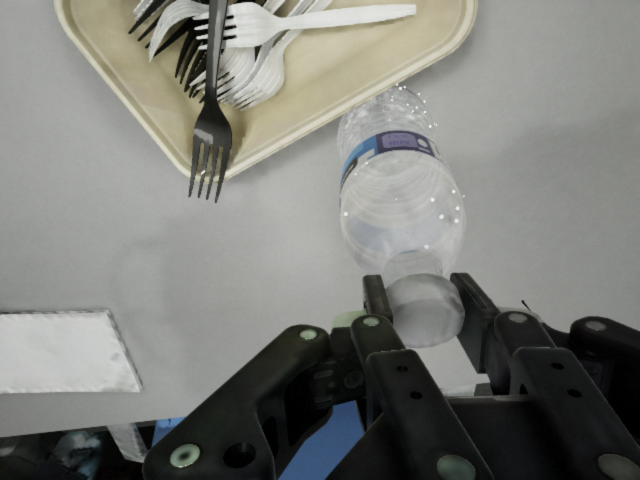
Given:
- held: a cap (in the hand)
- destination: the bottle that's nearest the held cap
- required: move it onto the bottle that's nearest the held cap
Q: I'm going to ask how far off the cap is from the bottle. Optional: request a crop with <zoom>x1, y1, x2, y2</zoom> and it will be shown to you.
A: <zoom>340, 230, 480, 370</zoom>
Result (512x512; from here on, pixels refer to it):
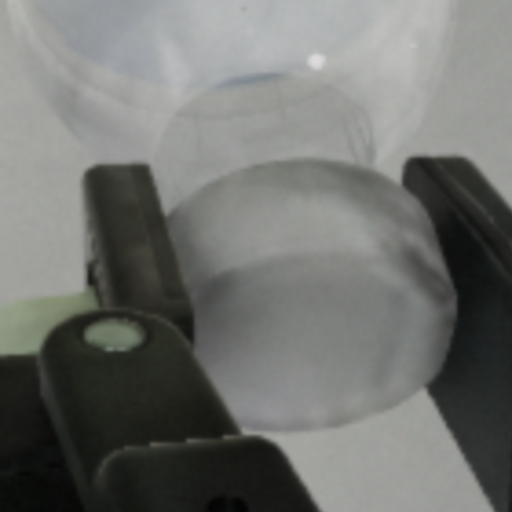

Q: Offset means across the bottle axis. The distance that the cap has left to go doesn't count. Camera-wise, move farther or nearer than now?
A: Farther

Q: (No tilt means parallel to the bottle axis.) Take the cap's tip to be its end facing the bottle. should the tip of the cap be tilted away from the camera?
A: yes

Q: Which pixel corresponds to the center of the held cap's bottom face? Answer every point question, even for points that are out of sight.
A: (286, 255)

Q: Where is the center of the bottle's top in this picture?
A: (275, 213)

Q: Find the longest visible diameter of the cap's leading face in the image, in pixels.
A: 293 px

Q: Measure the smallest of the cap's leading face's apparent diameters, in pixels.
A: 188 px

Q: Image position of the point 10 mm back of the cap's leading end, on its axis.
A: (303, 332)

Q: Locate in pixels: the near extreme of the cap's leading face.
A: (266, 157)

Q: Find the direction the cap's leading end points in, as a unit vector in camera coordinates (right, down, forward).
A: [0.00, -0.65, 0.76]

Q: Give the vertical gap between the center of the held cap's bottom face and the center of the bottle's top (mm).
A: 9 mm

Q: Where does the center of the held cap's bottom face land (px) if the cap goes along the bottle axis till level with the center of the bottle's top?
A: (274, 198)
